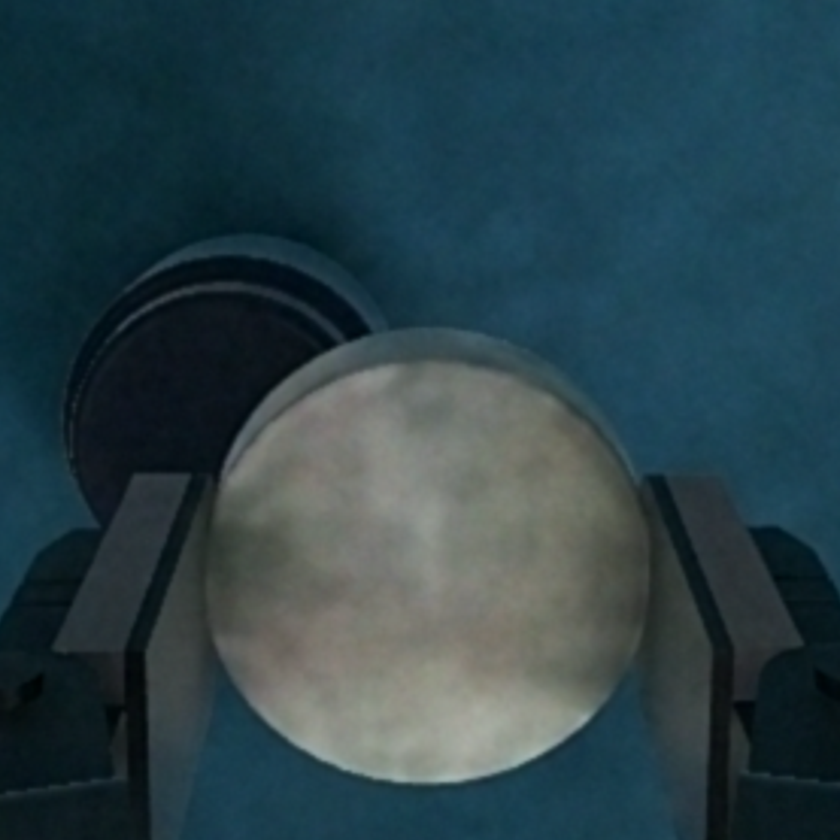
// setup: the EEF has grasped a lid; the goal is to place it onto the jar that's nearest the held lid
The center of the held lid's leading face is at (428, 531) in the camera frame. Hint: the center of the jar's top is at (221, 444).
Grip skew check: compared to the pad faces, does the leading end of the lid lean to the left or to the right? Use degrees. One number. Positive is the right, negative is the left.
0

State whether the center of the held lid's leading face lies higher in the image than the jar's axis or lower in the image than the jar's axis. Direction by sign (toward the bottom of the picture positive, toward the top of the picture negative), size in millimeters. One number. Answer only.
-0.2

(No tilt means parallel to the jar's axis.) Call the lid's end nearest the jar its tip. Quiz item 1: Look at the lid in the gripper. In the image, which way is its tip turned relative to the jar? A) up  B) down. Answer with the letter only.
A

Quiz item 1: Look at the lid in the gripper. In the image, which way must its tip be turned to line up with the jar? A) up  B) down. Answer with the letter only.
B

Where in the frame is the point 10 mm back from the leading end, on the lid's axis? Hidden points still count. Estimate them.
(428, 577)

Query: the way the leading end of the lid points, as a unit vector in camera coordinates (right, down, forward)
[-0.03, -0.18, 0.98]

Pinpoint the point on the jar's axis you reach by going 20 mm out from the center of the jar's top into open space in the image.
(199, 492)

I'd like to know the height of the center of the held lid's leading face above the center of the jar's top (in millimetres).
34.6

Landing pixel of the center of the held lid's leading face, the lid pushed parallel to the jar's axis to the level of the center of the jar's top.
(425, 440)

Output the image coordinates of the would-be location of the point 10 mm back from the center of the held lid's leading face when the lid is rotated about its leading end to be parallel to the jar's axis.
(429, 565)

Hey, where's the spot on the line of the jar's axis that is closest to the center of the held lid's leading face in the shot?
(179, 536)
